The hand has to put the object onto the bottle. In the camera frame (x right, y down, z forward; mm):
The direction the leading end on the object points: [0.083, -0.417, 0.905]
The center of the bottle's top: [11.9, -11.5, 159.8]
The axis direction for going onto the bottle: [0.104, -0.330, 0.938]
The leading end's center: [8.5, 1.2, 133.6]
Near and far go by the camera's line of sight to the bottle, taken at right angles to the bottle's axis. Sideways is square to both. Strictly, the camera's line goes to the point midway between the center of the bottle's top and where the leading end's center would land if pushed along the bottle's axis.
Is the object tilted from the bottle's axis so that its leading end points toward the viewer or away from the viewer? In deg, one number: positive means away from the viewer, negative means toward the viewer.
-5.2

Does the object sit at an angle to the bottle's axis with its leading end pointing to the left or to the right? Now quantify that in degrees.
Left, 1.7°

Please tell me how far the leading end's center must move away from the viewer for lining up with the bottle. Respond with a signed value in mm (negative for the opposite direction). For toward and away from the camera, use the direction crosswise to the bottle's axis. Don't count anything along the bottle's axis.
-3.3

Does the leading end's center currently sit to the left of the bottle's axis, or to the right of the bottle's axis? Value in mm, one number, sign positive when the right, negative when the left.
-0.1
